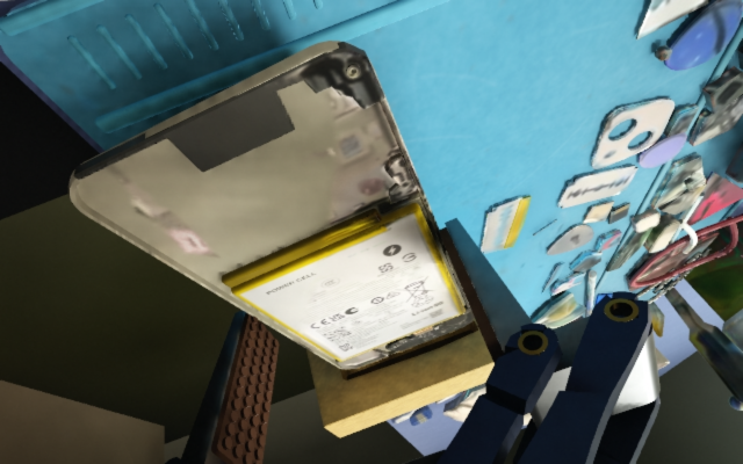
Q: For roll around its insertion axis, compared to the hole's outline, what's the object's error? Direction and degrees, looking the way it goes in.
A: Clockwise 3°

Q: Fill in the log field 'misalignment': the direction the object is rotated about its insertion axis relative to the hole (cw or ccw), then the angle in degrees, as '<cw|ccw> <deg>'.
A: cw 3

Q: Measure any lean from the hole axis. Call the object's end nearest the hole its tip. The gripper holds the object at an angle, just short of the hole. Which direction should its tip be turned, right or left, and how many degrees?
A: Left, 10 degrees

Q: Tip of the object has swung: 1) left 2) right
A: 2
